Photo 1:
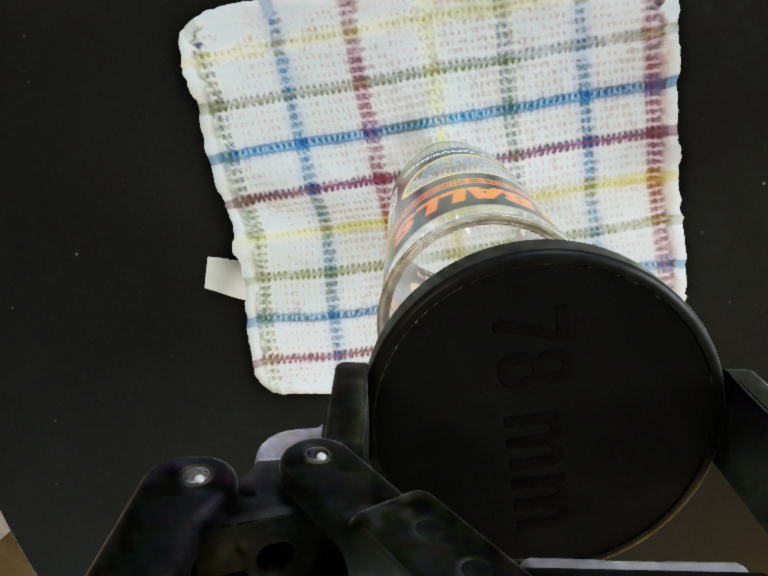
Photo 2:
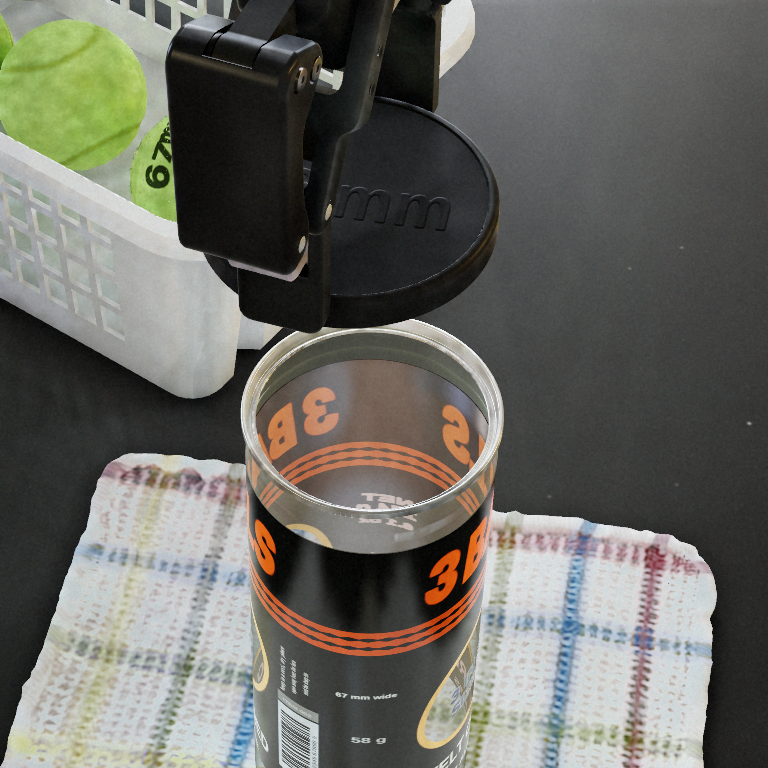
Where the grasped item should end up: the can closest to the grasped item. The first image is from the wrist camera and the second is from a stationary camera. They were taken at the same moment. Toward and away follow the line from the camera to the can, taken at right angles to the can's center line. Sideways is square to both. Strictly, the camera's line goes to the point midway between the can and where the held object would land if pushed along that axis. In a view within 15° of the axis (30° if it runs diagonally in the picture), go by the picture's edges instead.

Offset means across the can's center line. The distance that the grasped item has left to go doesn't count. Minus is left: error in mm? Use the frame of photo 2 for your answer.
-8.4 mm

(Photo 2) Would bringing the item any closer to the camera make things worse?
No
